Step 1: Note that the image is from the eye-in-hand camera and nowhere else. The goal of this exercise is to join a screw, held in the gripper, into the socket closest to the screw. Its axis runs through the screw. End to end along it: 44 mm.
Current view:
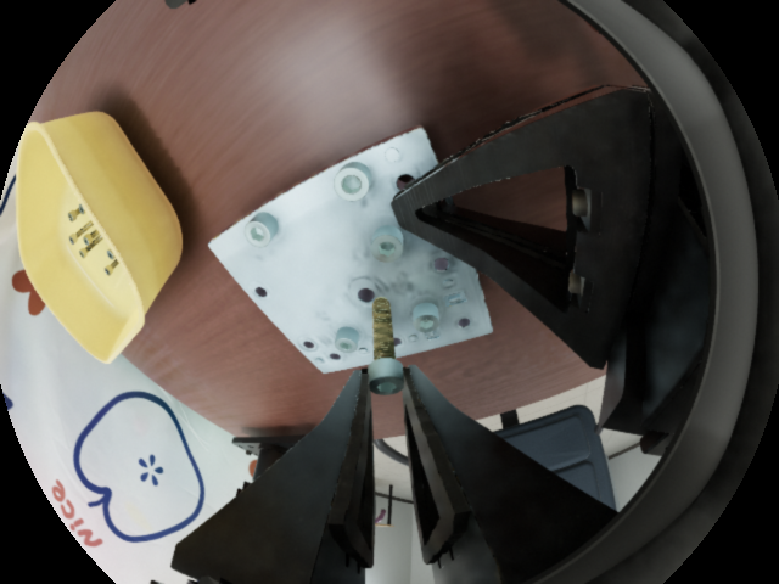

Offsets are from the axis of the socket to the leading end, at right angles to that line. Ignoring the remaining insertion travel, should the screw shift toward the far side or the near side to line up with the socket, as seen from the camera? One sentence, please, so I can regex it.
It should shift toward the far side.
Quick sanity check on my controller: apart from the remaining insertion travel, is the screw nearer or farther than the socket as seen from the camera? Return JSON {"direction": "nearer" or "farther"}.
{"direction": "nearer"}
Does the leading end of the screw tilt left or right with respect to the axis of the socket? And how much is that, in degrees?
Left, 6°
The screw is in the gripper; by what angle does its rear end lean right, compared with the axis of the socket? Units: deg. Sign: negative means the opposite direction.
6
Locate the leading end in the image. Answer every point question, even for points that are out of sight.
x=381, y=301
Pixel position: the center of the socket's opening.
x=366, y=295
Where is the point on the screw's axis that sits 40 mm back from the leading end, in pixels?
x=386, y=378
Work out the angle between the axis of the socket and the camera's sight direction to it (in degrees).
41°
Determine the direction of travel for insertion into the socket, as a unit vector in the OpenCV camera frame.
[0.05, -0.64, 0.77]
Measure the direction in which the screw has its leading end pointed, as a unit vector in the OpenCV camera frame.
[-0.06, -0.63, 0.78]
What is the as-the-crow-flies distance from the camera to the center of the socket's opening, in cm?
13.0 cm
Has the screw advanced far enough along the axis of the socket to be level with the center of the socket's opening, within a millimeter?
No
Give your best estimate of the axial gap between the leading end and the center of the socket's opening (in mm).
7.7 mm
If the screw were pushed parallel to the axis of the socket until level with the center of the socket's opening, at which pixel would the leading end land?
x=382, y=290
